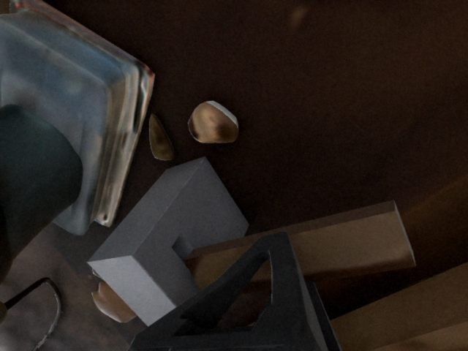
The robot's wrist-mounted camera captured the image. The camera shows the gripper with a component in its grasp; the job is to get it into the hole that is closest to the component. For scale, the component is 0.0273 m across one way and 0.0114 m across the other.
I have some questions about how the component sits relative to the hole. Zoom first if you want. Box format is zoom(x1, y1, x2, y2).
zoom(140, 131, 360, 351)
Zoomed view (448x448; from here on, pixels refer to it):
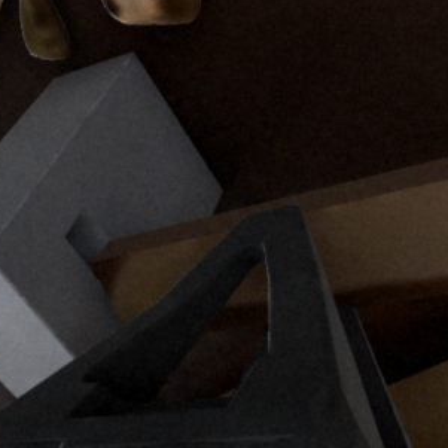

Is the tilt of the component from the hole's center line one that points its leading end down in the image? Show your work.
Leading end at (120, 292)
50 mm back along its center line: (277, 260)
If it were straight, that would be at (272, 278)
The difference has a component of 17.1 px up in the image
At about 4.13 px/mm, that's 17.1 / 4.13 = 4.1 mm
Its tail end leans asin(4.1 / 50) = 5° that way, so its leading end points down in the image
Answer: Yes

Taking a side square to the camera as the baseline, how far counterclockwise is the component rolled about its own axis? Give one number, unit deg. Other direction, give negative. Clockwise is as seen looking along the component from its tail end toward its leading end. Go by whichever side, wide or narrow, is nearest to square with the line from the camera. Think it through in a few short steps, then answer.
Across its leading end, its midline runs from (100, 251) to (140, 331)
Square to the camera, that would run from (112, 244) to (128, 341)
So it's rolled about 28° counterclockwise
Answer: 28

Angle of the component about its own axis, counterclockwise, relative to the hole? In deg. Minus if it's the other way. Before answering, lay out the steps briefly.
Across its leading end, its midline runs from (100, 251) to (140, 331)
Matched to the hole, that would run from (95, 259) to (144, 323)
So it's rolled about 14° clockwise
Answer: -14

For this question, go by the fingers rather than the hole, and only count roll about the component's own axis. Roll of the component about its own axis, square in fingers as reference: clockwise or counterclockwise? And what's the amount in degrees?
12° clockwise

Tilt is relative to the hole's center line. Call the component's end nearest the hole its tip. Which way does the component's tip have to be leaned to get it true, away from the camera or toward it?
Away

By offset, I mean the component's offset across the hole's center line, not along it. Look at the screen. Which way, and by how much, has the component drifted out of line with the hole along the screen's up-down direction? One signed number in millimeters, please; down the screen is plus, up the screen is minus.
+10.9 mm

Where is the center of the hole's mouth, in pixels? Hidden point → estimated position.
(101, 255)

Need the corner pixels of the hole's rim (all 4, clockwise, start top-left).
(84, 205), (134, 271), (117, 304), (64, 236)

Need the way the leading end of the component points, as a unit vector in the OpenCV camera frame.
[-0.84, 0.29, 0.45]

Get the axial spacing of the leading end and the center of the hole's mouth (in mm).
6.1

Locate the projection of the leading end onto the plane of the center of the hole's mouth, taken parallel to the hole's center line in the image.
(105, 293)

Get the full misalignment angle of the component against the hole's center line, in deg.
7
